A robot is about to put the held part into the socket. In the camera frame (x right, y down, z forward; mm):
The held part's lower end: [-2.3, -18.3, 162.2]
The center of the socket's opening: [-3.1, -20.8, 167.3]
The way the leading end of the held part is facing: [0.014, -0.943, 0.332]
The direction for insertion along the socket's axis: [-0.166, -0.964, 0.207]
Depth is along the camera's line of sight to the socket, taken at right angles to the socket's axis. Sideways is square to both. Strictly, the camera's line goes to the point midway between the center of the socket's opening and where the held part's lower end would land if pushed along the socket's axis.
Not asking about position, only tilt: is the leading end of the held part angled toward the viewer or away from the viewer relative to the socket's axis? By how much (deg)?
Away, 8 degrees
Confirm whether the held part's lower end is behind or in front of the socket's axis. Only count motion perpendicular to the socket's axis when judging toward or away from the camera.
In front
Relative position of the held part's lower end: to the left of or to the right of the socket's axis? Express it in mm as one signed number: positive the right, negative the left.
+0.4
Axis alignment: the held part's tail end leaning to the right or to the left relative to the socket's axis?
Left
